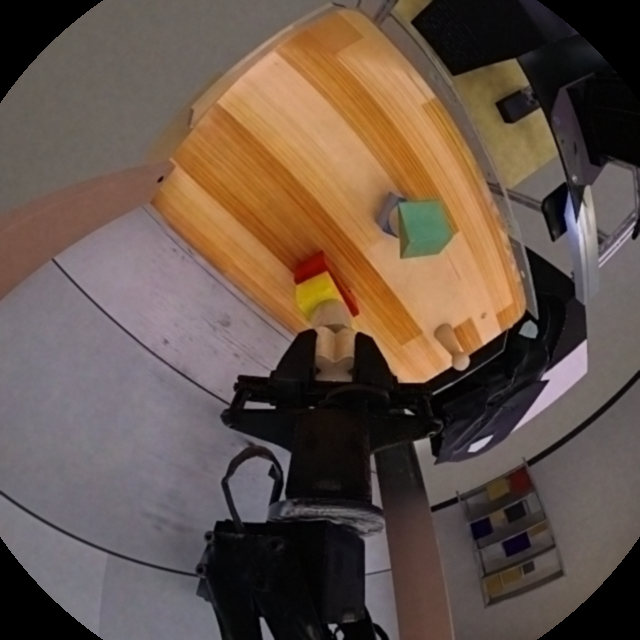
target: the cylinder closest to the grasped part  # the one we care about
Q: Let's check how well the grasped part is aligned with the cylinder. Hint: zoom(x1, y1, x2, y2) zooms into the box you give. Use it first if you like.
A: zoom(270, 300, 370, 400)
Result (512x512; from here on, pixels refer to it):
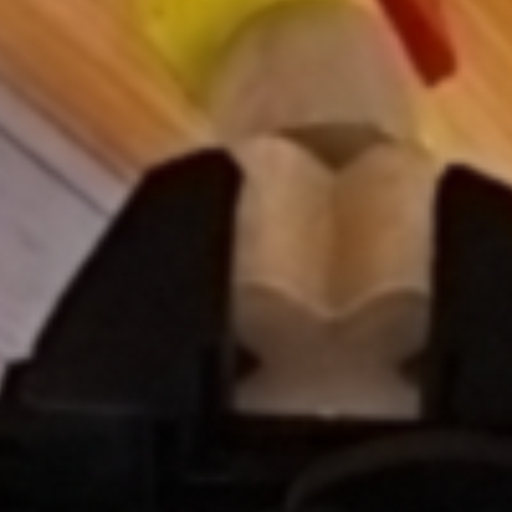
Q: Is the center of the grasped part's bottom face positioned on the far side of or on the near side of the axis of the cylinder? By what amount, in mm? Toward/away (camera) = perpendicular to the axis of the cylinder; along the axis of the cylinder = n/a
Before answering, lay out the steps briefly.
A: Leading end at (333,219), cylinder at (327,208)
Gap along the axis ≈ 4.1 mm
Pushed straight on, it lands at (330,198)
Its miss has a component of 9.3 px to the near side
Scale that way ≈ 5.9 px/mm
Offset = 9.3 / 5.9 = 1.6 mm
Answer: 1.6 mm to the near side
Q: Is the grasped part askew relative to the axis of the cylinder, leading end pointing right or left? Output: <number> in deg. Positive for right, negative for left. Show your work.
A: Leading end at (333,219)
20 mm back along its center line: (329,335)
If it were straight, that would be at (350,333)
The difference has a component of 20.9 px left
At about 8.73 px/mm, that's 20.9 / 8.73 = 2.4 mm
Its rear end leans asin(2.4 / 20) = 7° that way, so its leading end points right
Answer: 7
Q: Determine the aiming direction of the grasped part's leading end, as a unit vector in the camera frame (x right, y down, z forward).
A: [0.07, -0.60, 0.80]
